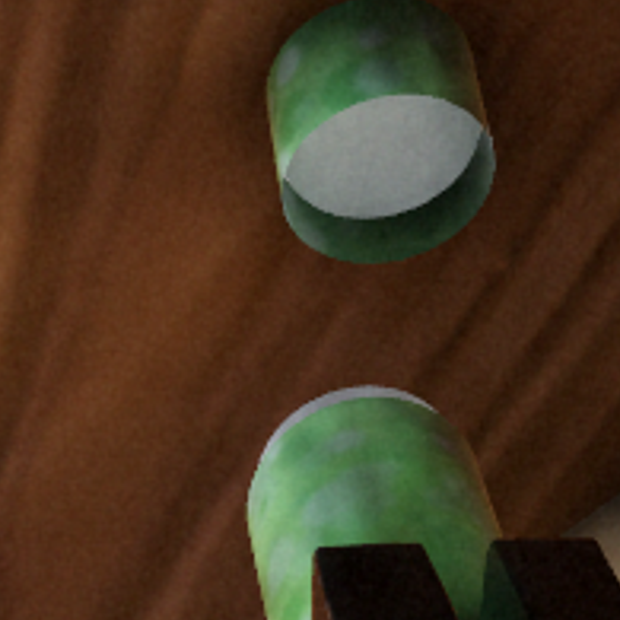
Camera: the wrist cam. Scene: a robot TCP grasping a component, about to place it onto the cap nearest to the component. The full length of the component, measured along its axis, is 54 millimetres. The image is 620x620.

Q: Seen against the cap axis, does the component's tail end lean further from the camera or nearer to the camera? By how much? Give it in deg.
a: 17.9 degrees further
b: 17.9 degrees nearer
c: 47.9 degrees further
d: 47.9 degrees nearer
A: b
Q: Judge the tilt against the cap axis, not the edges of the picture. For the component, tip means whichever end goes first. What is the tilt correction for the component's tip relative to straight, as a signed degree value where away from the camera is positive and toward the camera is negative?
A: -17.9°
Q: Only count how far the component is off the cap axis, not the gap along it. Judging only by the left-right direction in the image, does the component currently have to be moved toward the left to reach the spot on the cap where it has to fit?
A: No
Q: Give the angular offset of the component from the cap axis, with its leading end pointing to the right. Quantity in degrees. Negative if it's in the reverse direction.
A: -3.9
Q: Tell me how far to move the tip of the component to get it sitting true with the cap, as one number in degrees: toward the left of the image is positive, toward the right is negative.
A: -3.9°
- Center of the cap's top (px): (381, 144)
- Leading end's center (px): (355, 473)
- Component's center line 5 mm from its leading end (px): (364, 505)
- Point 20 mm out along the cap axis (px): (413, 311)
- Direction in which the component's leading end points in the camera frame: [-0.05, -0.63, 0.78]
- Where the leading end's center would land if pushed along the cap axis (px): (303, 160)
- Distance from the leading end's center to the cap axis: 6.7 mm
